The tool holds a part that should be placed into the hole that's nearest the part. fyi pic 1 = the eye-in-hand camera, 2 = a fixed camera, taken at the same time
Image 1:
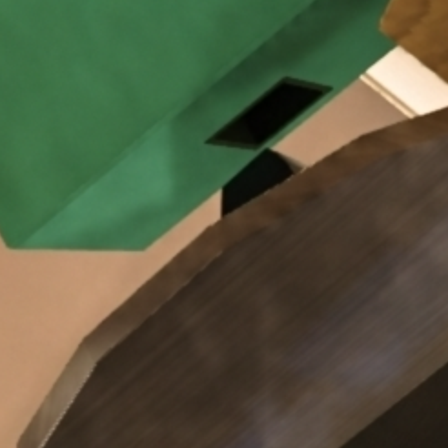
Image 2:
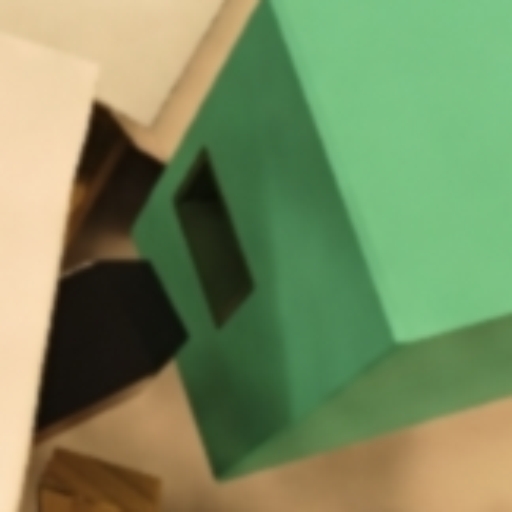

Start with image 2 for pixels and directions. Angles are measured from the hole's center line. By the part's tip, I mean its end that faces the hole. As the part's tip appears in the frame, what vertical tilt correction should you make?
Tip tilted down
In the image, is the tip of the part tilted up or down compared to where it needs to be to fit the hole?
up
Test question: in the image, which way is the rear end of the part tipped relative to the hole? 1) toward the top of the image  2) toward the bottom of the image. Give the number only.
2
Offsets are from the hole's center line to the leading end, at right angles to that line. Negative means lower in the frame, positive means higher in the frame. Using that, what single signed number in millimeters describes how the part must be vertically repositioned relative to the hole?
+4.2 mm
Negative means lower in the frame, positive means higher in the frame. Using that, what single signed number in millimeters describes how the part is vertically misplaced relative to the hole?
-4.2 mm
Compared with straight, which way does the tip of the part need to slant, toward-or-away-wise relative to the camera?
Away from the camera
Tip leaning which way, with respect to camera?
Toward the camera.
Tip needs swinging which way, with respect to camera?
Away from the camera.
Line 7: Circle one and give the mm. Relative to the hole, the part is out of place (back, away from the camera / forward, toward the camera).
Forward, toward the camera, 4.0 mm
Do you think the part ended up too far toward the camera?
Yes
